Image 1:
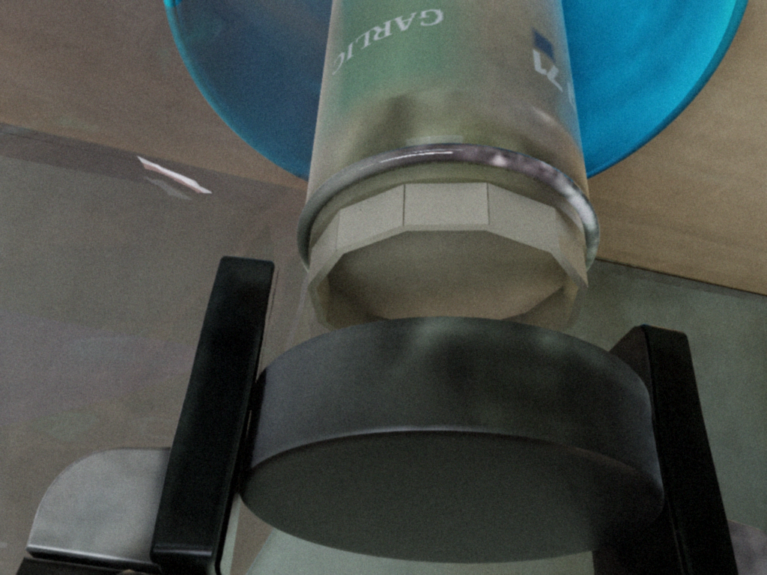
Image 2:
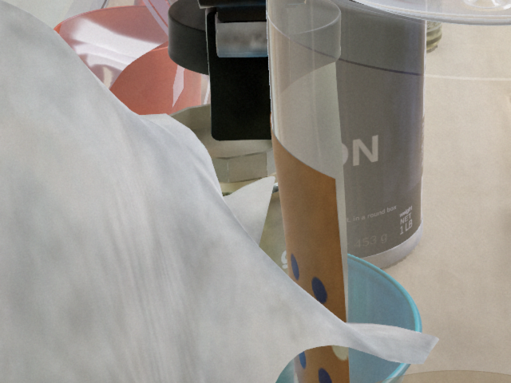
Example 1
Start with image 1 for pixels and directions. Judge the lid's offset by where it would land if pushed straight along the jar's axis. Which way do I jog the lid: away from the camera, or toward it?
away
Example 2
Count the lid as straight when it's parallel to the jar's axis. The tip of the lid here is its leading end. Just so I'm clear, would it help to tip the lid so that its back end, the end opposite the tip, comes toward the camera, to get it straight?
No
